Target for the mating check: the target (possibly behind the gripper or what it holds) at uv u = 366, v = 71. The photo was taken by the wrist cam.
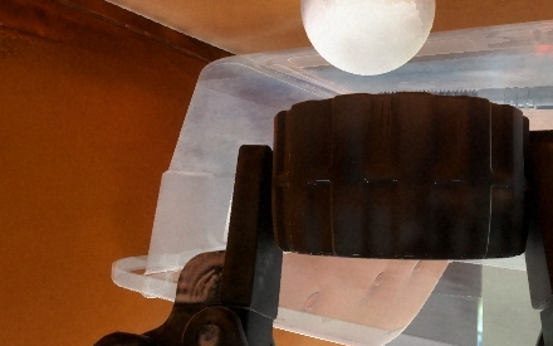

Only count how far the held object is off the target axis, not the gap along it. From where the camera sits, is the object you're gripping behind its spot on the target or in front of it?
In front
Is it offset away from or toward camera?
Toward
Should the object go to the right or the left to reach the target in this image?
The left
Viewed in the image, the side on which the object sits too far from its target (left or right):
Right
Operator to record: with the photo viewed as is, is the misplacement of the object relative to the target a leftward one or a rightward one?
Rightward
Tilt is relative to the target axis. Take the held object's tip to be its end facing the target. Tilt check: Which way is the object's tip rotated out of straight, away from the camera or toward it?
The tip is rotated 2.5° away from the camera.
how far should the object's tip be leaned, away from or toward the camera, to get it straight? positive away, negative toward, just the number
-2.5°
